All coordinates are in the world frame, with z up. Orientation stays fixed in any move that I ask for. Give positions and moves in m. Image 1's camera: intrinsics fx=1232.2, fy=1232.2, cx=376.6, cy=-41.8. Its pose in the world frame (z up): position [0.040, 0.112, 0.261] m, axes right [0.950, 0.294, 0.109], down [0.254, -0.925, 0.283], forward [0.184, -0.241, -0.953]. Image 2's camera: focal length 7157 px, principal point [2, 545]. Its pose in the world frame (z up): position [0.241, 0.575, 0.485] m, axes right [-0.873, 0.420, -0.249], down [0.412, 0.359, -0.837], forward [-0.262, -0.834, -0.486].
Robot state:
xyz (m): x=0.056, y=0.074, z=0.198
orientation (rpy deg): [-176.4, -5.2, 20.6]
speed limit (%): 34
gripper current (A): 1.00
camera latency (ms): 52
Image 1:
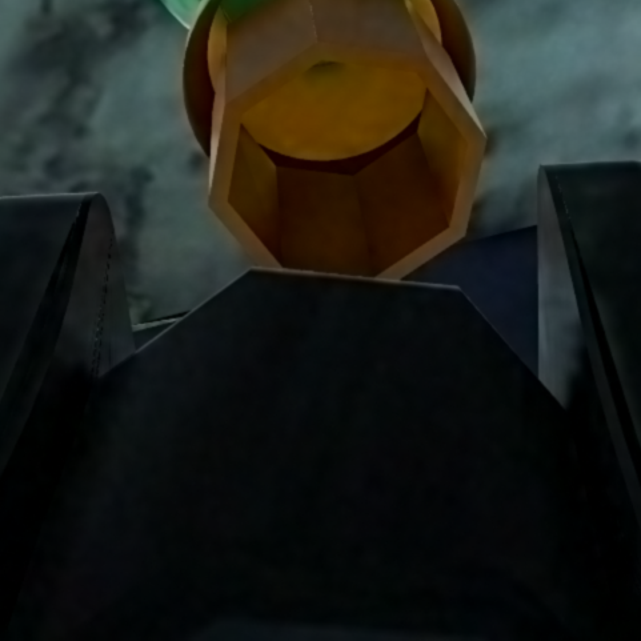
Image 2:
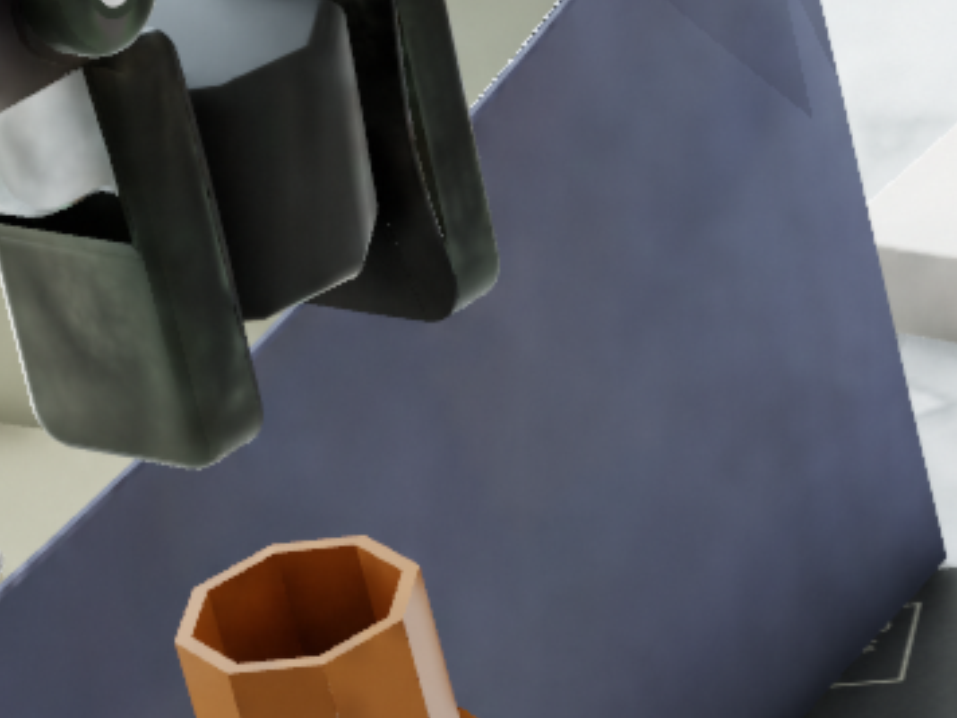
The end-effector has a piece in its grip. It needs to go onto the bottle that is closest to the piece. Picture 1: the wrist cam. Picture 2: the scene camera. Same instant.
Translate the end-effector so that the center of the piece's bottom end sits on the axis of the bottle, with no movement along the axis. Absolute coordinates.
x=0.059, y=0.077, z=0.198
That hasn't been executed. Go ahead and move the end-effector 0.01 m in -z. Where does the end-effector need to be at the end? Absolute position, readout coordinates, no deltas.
x=0.056, y=0.074, z=0.188
